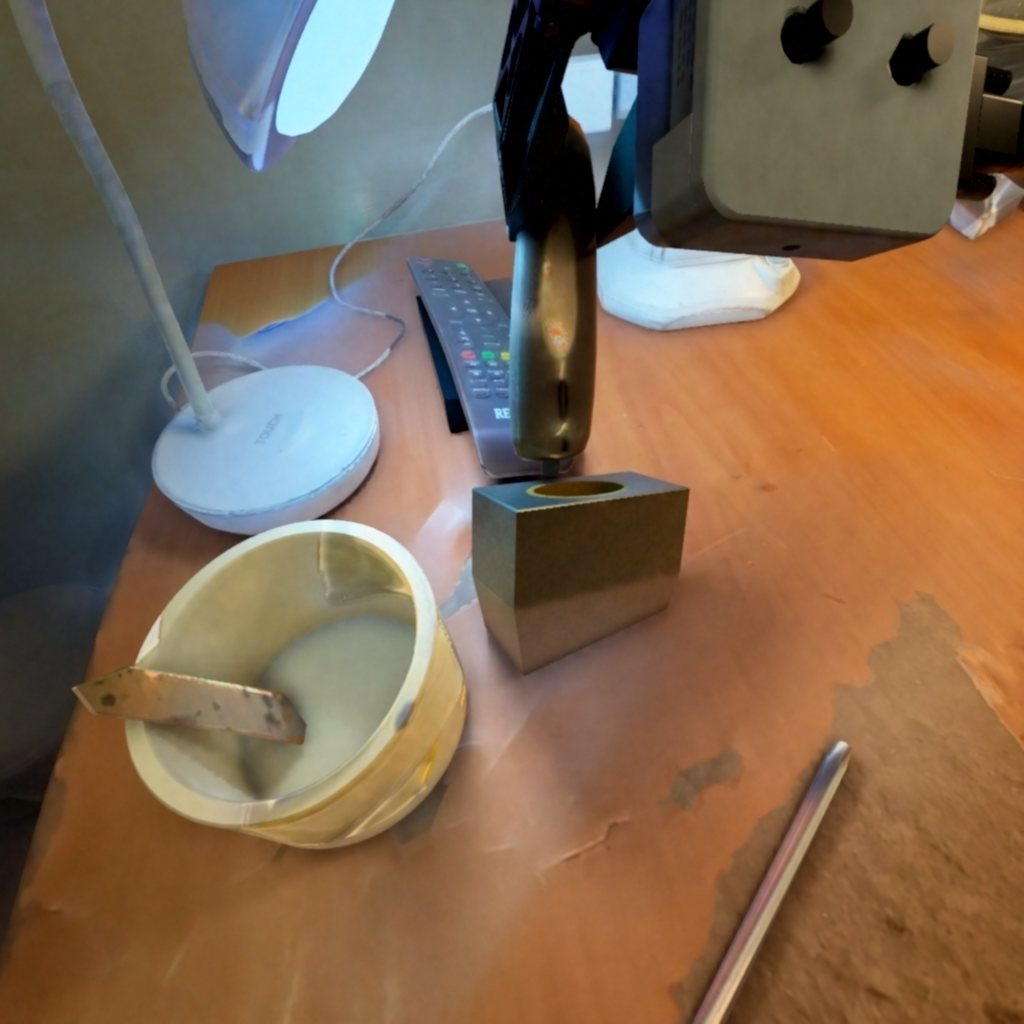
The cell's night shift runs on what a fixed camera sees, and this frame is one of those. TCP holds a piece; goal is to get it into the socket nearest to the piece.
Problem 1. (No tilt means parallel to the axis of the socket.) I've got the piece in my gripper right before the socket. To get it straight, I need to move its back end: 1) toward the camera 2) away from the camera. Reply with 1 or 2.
2
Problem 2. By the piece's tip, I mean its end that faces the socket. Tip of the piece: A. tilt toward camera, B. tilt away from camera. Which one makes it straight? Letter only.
A
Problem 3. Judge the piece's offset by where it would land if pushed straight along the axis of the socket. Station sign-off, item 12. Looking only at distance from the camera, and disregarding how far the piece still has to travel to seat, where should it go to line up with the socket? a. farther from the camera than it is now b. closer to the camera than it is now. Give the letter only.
b
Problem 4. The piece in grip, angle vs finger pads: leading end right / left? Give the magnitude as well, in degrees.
Right, 1 degree
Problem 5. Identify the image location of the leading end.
(550, 474)
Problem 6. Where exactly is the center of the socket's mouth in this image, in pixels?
(579, 488)
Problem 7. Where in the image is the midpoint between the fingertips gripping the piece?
(553, 241)
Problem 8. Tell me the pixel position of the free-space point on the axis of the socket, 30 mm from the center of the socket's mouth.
(584, 408)
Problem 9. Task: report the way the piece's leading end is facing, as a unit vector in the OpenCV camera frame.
[-0.01, 0.95, 0.31]
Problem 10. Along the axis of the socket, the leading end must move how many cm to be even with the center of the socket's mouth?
0.18 cm
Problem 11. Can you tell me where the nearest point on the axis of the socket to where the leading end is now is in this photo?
(579, 483)
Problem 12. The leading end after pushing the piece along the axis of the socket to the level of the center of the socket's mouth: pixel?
(550, 478)
